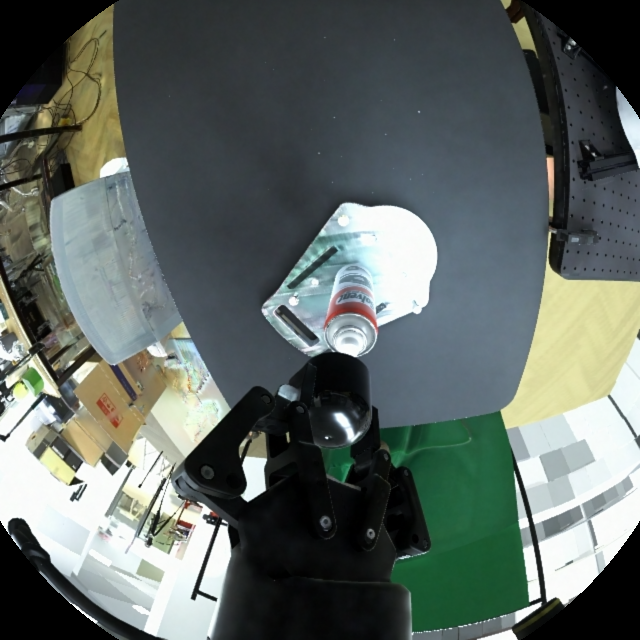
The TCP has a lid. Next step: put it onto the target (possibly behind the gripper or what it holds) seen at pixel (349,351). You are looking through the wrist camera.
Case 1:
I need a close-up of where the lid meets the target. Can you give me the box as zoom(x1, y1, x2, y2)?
zoom(260, 310, 420, 470)
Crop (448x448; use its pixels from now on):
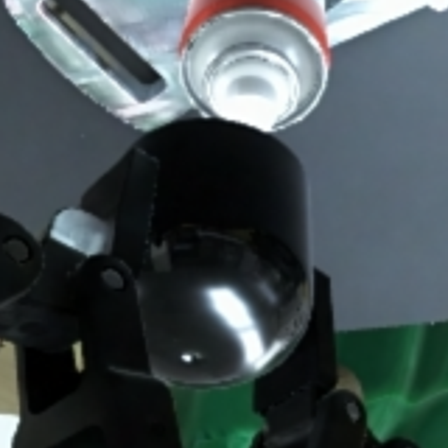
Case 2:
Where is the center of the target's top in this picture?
(249, 116)
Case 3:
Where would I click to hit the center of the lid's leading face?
(211, 196)
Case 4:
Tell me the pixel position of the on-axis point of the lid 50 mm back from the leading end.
(193, 348)
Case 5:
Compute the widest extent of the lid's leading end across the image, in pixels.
198 px
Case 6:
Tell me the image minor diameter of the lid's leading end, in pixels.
146 px
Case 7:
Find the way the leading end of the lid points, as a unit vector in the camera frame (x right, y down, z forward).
[0.12, -0.48, 0.87]
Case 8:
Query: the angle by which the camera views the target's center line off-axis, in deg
37°
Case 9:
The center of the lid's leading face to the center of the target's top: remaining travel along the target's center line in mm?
40.5 mm
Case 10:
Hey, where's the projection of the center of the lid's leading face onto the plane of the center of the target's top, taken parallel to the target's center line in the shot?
(223, 107)
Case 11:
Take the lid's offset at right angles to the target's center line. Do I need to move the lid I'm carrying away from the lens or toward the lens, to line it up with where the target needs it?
I need to move it away from the lens.
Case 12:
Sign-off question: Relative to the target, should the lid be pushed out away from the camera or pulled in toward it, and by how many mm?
Out away from the camera, 2.5 mm
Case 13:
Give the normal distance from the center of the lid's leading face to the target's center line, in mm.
8.8 mm
